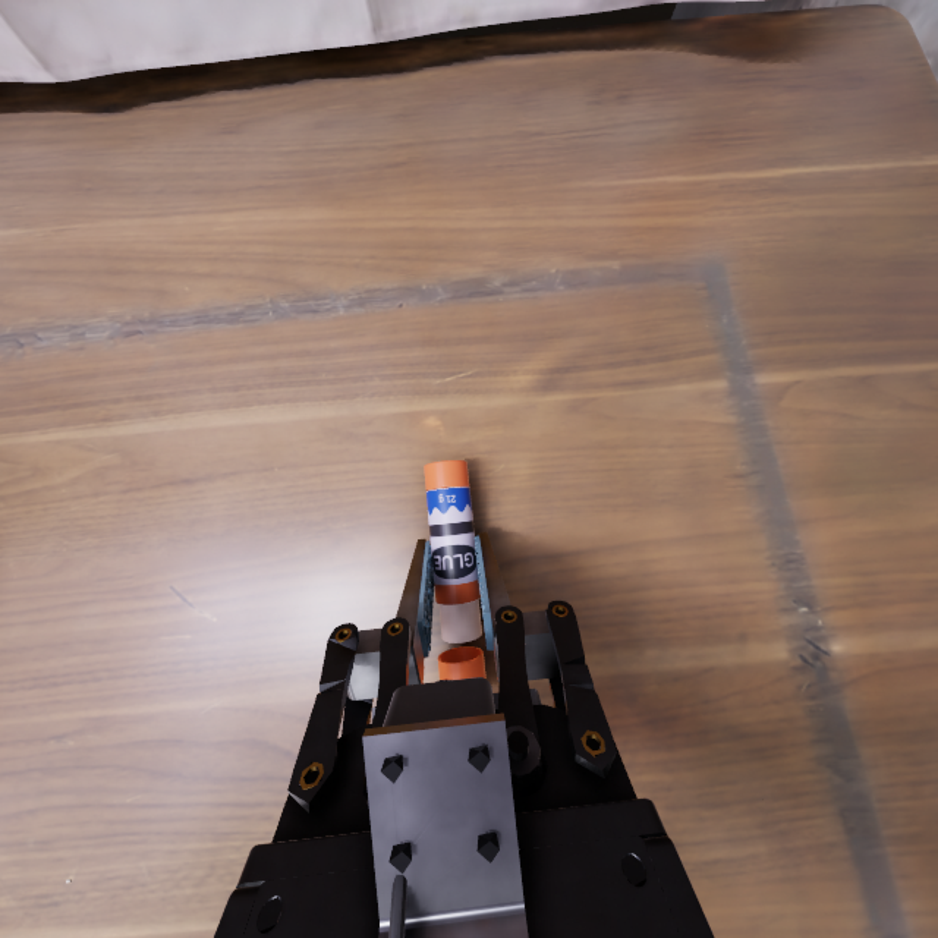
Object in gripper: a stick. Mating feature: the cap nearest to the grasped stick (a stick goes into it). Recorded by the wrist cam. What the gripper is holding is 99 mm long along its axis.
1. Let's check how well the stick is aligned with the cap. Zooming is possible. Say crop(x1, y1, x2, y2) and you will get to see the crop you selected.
crop(350, 480, 570, 700)
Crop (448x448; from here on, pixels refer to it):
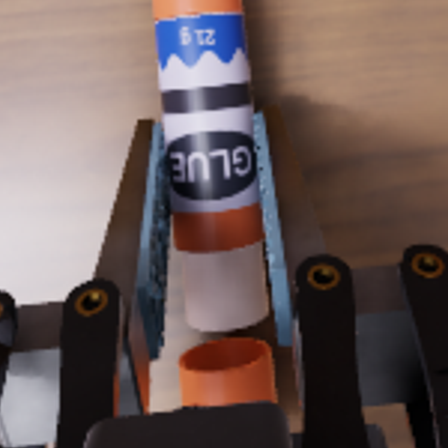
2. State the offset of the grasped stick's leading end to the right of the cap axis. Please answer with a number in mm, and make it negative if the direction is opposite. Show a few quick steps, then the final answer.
Leading end at [227, 315], cap at [224, 354]
Gap along the axis ≈ 10.3 mm
Pushed straight in, it lands at [231, 355]
Its miss has a component of 7.2 px right
Scale that way ≈ 3.63 px/mm
Offset = 7.2 / 3.63 = 2.0 mm
So: +2.0
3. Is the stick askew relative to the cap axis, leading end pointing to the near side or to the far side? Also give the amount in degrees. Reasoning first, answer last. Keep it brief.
If it were straight, the stick would be seen about 75° from end-on
It's seen about 71° from end-on
Its rear end leans 75 - 71 = 4° to the near side, so its leading end points to the far side
So: far side, 4 degrees
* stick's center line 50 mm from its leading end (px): [210, 132]
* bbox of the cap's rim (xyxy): [182, 339, 265, 370]
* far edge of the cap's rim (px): [223, 340]
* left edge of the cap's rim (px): [182, 359]
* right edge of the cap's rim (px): [266, 348]
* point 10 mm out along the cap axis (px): [220, 315]
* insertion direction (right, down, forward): [0.11, 0.98, -0.19]
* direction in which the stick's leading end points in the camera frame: [0.10, 0.99, -0.13]
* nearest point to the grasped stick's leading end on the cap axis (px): [220, 314]
